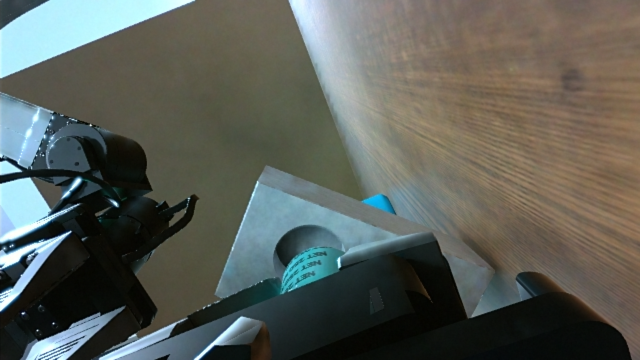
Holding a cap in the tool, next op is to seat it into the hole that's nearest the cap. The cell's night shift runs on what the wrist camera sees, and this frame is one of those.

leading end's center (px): (323, 283)
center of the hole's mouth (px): (309, 259)
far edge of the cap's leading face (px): (326, 319)
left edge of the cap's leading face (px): (283, 285)
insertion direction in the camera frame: [-0.05, -0.21, 0.98]
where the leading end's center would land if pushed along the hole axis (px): (321, 260)
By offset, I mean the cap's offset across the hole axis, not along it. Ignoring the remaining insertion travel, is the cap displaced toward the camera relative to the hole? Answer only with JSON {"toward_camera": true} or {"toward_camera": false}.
{"toward_camera": false}
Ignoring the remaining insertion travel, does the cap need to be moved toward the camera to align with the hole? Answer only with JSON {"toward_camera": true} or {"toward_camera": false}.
{"toward_camera": true}
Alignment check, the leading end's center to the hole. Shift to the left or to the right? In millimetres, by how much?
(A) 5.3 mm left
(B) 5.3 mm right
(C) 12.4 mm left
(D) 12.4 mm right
A
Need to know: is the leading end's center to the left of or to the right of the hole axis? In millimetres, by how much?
5.3 mm right
